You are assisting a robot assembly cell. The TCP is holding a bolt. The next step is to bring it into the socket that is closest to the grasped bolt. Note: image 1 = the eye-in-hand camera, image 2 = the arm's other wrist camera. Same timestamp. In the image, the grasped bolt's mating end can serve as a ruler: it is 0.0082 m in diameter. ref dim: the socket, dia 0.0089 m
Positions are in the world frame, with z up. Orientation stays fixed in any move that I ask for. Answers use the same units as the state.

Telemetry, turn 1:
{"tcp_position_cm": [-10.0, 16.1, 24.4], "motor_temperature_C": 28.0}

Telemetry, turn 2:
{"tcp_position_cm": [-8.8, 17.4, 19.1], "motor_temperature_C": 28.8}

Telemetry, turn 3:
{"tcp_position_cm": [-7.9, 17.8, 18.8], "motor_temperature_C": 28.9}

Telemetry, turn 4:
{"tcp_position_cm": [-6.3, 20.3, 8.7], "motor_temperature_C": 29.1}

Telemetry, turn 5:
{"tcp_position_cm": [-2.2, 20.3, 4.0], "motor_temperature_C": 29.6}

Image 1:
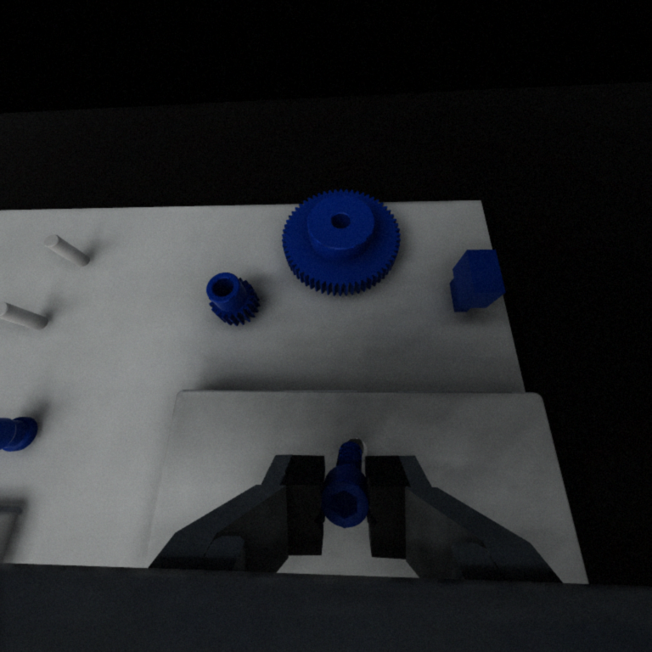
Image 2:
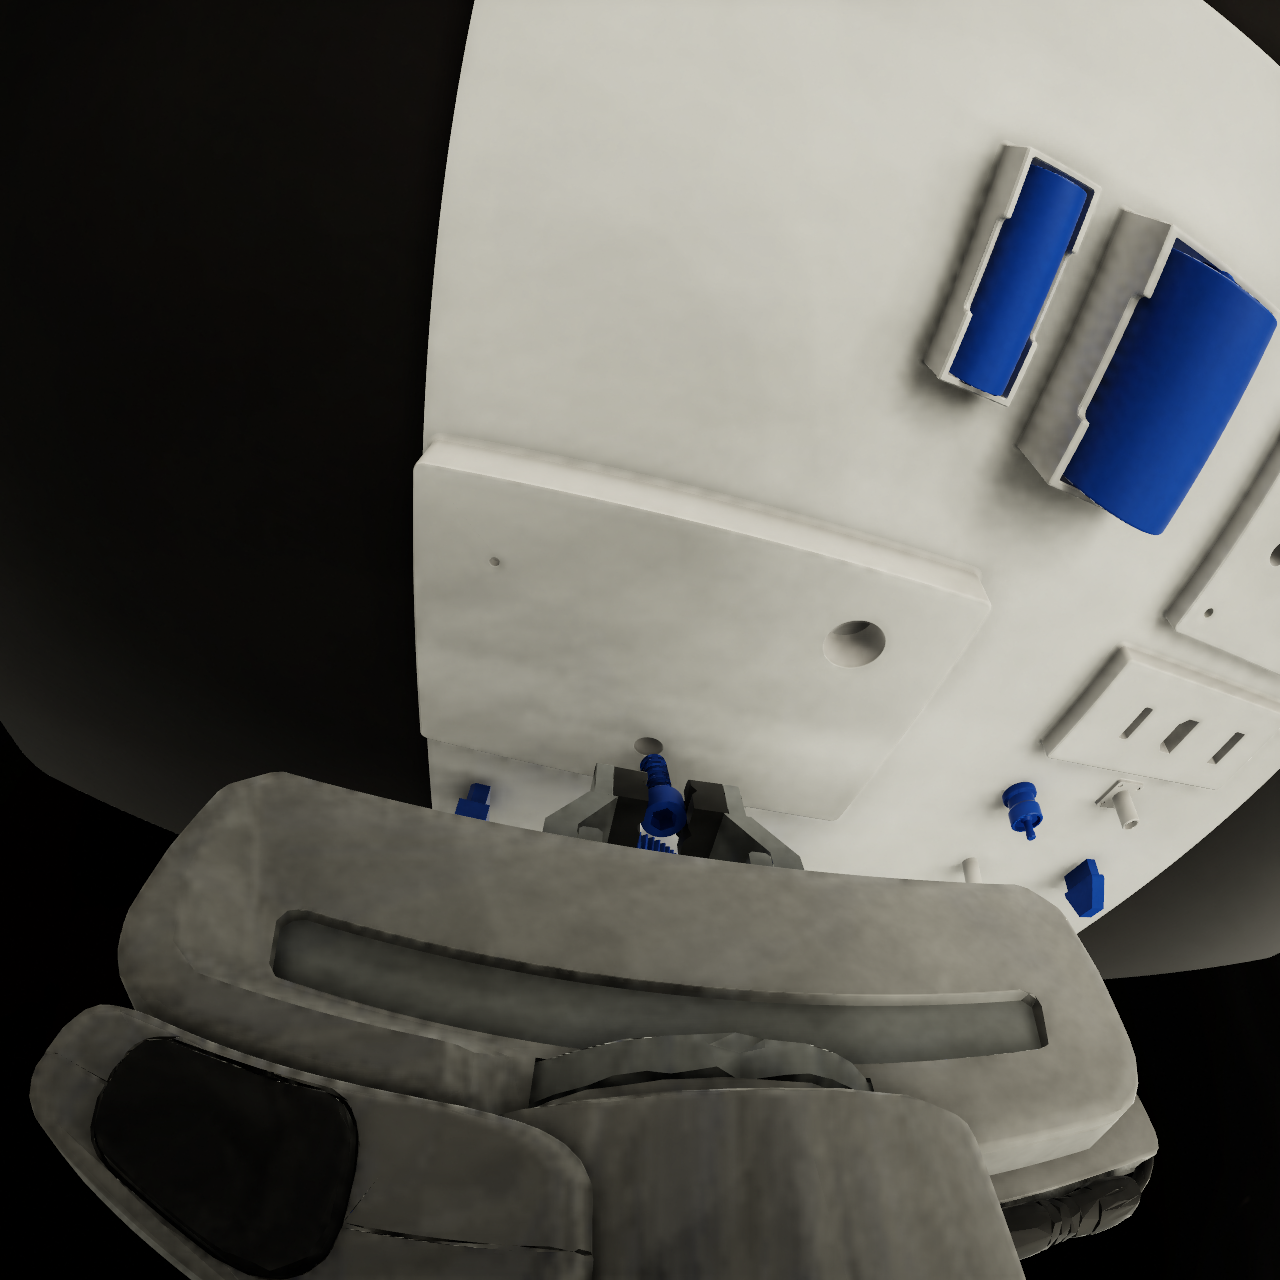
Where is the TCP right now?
[-2.2, 20.3, 4.0]

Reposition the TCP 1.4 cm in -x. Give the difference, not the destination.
[-1.4, 0.0, 0.0]

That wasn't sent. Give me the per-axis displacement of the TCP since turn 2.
[6.6, 2.9, -15.1]
